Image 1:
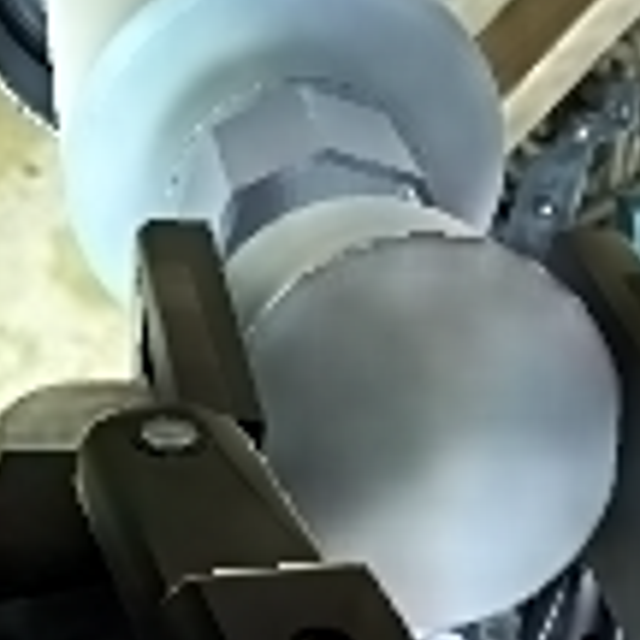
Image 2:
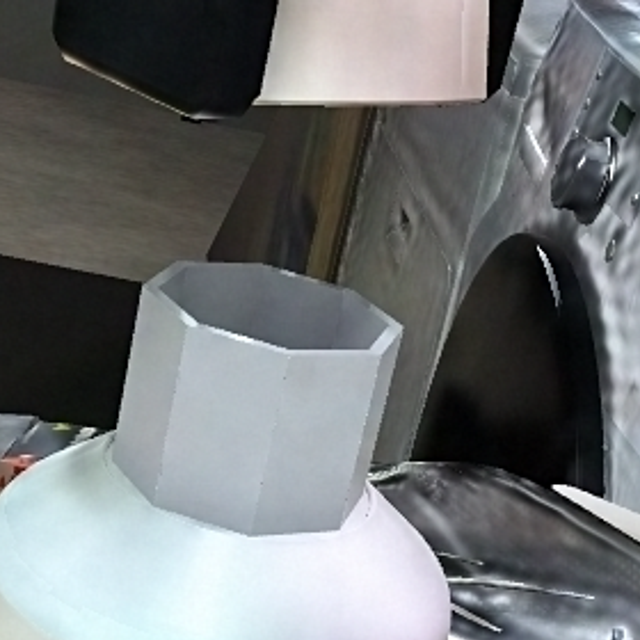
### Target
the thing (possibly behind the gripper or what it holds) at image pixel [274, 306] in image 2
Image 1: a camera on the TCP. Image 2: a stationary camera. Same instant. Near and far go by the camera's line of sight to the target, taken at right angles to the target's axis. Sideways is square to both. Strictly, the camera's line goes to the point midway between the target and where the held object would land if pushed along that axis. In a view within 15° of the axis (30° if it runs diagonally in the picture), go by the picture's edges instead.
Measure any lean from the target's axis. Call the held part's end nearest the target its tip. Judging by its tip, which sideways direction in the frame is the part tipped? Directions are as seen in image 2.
Right

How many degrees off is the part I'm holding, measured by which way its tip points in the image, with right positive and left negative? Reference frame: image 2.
11.5°

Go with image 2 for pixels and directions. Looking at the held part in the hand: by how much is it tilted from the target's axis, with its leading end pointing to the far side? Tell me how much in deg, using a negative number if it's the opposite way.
-10.0

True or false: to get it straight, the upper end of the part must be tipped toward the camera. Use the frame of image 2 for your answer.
True

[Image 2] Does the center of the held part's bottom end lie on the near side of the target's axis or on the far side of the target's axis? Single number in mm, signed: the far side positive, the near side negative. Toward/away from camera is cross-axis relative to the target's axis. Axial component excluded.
-0.5
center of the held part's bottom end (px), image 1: [360, 370]
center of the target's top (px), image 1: [327, 272]
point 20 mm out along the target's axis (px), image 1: [363, 360]
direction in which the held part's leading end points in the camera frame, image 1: [-0.02, -0.14, 0.99]
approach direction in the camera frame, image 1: [-0.02, -0.40, 0.92]
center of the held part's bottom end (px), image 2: [316, 99]
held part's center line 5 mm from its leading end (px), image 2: [317, 45]
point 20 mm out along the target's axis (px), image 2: [315, 113]
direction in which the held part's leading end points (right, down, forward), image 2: [-0.01, 0.97, 0.25]
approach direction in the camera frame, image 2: [-0.20, 0.89, 0.41]
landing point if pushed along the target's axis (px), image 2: [273, 307]
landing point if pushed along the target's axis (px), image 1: [323, 274]

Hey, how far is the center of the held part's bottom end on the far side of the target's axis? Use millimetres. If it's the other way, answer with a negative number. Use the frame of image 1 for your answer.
0.0
